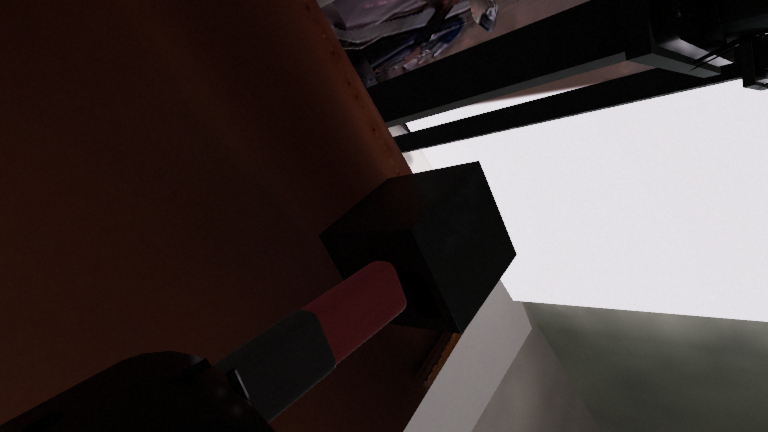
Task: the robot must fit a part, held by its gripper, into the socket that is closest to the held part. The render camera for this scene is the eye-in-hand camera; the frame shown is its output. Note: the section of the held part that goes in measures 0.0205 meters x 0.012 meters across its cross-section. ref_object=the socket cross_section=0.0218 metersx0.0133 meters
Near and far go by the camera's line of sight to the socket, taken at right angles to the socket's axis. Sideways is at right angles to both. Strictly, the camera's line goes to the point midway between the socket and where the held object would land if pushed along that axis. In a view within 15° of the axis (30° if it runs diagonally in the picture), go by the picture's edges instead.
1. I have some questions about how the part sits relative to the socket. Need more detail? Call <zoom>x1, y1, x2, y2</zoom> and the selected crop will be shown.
<zoom>210, 132, 510, 432</zoom>
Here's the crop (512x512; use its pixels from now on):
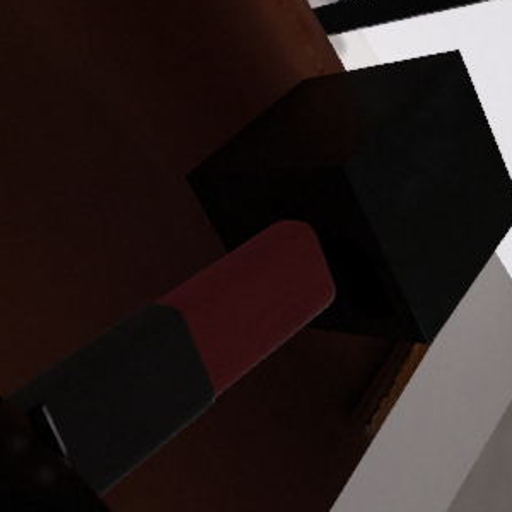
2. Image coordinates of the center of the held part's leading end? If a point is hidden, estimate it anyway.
(313, 255)
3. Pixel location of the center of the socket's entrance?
(358, 279)
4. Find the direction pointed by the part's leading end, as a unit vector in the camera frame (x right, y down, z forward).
[0.67, -0.41, 0.62]
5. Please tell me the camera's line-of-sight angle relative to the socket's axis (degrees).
56
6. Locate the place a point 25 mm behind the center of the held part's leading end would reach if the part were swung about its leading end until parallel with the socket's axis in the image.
(239, 335)
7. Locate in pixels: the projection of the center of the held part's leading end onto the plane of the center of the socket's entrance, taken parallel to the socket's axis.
(326, 240)
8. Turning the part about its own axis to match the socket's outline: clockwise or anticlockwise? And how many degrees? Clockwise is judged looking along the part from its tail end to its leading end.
0°
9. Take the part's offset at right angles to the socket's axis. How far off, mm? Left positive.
10.8 mm
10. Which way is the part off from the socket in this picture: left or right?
left
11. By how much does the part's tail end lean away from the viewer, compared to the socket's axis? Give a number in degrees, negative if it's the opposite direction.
-2
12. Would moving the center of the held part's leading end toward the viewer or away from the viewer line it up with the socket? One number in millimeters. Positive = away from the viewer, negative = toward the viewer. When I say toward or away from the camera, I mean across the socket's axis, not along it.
+3.1
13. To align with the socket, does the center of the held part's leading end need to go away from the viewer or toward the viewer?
away
